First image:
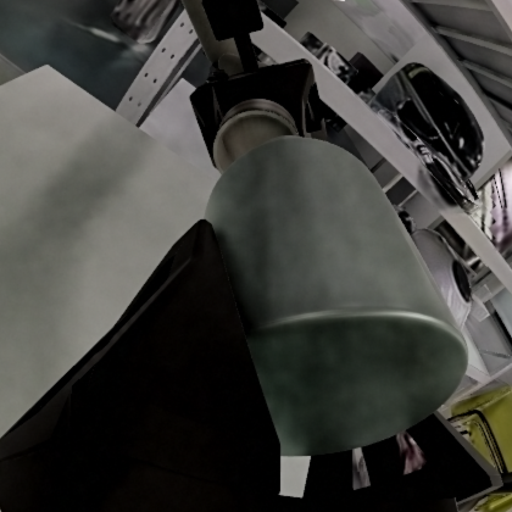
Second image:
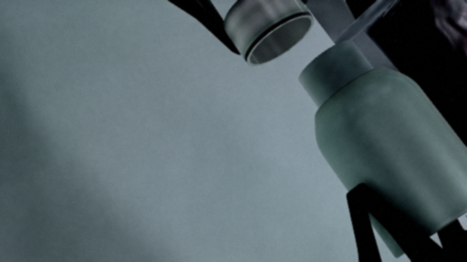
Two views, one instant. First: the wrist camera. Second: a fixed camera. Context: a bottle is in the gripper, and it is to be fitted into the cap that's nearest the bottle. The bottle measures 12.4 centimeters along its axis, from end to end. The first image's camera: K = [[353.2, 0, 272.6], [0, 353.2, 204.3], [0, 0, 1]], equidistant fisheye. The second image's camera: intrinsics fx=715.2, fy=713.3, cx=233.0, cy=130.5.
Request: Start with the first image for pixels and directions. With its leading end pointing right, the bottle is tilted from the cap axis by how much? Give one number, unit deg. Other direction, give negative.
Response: -1
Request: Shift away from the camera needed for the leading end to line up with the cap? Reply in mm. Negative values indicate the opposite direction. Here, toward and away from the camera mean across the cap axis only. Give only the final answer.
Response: -0.6
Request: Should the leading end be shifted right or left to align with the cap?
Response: left
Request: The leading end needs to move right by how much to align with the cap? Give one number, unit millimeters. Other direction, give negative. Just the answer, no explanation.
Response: -16.2
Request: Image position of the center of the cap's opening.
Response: (257, 153)
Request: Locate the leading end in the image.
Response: (288, 174)
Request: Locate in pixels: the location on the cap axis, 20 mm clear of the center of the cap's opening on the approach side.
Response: (256, 167)
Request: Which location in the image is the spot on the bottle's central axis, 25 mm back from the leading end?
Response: (292, 198)
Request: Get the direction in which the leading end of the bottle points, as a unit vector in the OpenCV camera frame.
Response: [-0.03, -0.51, 0.86]
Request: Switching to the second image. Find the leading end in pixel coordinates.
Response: (326, 61)
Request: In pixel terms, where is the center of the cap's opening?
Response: (280, 41)
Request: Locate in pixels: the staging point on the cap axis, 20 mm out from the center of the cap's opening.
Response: (297, 65)
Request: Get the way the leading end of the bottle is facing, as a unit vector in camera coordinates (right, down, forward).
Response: [-0.54, -0.80, 0.27]
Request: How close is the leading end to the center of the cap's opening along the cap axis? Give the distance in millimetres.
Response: 27.8 mm
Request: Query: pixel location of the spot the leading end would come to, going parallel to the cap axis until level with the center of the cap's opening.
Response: (301, 27)
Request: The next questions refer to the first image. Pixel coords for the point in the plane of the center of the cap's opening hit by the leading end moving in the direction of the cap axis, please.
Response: (285, 153)
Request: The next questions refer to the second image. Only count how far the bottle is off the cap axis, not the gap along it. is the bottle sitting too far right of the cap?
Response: yes
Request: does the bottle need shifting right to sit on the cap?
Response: no
